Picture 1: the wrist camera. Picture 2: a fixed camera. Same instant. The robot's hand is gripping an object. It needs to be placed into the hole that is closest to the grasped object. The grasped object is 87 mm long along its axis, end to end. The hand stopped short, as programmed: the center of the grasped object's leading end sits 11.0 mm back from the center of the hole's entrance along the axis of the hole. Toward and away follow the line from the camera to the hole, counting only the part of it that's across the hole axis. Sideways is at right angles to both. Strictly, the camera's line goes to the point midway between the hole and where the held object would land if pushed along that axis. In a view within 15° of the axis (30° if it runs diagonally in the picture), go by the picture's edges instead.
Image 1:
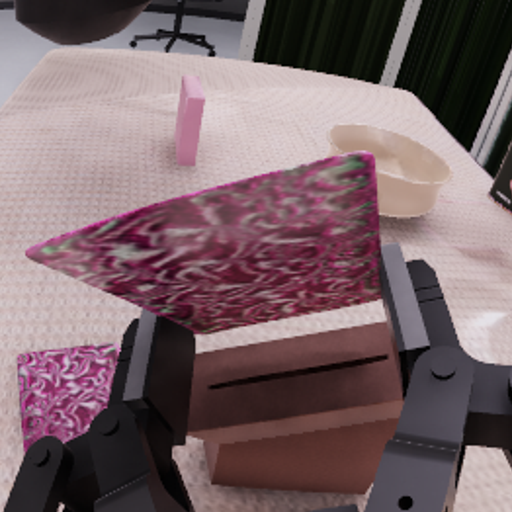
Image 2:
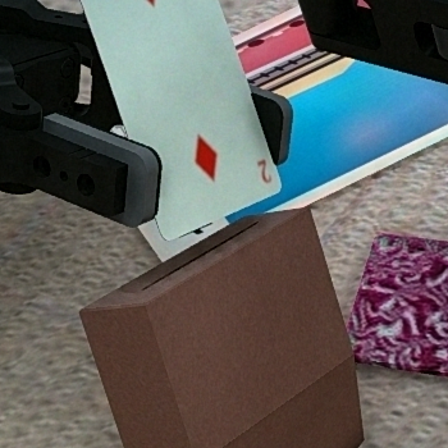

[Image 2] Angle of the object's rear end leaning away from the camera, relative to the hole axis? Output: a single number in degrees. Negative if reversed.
7
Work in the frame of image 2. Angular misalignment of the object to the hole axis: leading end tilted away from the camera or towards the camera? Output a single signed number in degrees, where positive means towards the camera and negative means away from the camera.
7
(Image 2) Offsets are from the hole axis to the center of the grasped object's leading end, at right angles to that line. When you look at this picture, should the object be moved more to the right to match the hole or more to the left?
left
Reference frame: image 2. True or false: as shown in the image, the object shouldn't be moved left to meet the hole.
False
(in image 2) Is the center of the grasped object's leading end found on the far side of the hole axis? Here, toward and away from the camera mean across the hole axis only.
No
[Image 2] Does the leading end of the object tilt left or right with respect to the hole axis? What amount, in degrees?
2° right
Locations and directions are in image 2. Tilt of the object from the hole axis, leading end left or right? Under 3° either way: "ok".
ok
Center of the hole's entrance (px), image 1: (296, 372)
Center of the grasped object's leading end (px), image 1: (289, 317)
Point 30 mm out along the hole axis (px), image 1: (281, 349)
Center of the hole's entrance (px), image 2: (202, 255)
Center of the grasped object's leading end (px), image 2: (226, 215)
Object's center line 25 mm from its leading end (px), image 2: (197, 132)
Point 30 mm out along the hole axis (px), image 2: (171, 157)
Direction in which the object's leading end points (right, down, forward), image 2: [0.33, 0.94, 0.11]
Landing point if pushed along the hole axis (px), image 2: (237, 251)
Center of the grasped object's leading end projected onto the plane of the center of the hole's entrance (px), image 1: (294, 328)
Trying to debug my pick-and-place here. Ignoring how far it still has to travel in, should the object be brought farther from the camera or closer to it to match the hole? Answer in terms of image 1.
Closer
